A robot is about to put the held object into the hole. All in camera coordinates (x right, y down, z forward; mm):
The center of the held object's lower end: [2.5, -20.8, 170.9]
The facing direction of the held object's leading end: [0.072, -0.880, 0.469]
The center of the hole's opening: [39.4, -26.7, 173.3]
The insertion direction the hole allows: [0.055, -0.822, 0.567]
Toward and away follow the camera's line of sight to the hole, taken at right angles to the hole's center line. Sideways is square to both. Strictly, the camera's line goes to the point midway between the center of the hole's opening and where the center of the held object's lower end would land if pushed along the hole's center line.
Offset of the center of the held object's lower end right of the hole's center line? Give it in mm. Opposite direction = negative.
-36

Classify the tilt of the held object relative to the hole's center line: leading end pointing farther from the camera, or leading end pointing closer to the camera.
Closer

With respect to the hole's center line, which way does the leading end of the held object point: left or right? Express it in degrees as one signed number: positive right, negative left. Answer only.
2
